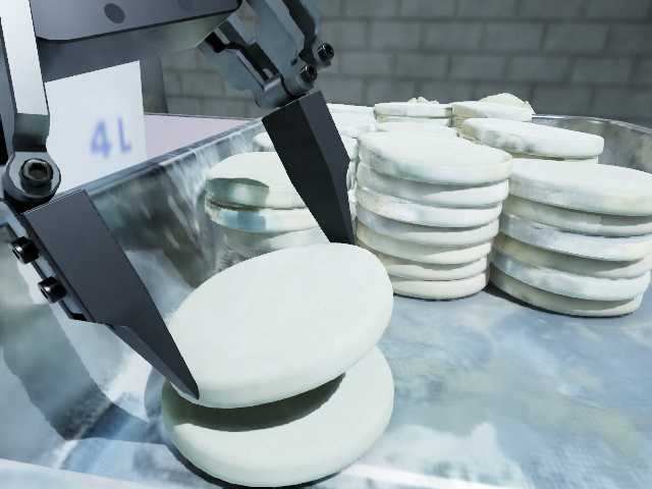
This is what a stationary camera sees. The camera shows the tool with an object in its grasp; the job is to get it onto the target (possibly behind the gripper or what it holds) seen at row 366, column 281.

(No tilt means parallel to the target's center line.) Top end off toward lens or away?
toward
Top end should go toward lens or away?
away
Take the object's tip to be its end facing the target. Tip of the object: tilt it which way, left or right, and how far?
16° to the left
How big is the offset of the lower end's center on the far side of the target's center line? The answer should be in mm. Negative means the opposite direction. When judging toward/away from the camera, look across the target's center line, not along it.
+5
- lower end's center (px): (281, 319)
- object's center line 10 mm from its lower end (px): (272, 295)
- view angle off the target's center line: 51 degrees
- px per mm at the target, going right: 3.0
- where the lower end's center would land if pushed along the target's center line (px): (282, 355)
